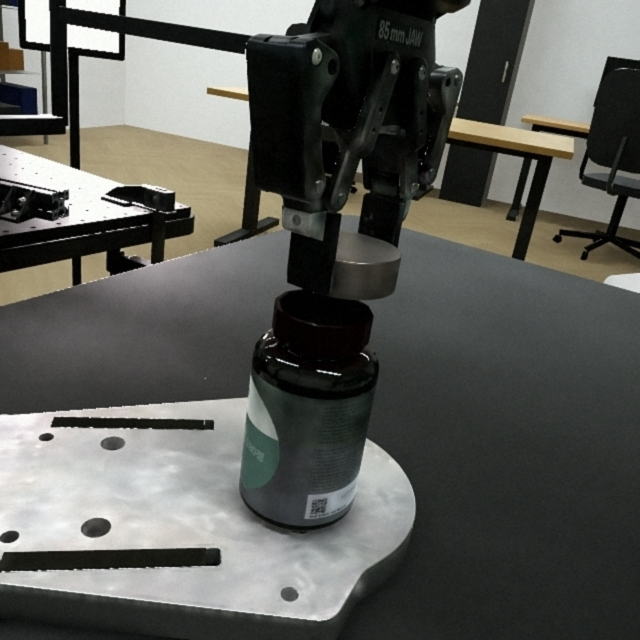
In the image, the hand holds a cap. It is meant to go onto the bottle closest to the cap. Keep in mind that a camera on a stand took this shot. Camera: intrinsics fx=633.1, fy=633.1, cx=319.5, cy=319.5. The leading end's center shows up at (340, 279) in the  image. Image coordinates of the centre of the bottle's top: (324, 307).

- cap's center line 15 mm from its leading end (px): (345, 250)
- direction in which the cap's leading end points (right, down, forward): [-0.13, 0.91, 0.38]
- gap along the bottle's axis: 10 mm
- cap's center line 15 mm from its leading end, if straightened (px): (345, 251)
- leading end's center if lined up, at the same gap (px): (327, 286)
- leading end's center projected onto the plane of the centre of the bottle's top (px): (337, 299)
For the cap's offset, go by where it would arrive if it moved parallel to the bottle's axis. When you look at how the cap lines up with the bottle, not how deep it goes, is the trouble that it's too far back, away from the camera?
Yes
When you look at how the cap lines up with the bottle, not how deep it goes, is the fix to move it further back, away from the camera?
No
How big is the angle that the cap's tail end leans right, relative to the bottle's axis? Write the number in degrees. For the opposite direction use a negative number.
0
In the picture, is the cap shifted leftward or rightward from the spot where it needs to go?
It's shifted rightward.
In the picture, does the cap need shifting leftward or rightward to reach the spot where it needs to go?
It needs shifting leftward.
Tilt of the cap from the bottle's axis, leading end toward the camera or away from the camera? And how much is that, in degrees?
toward, 1°
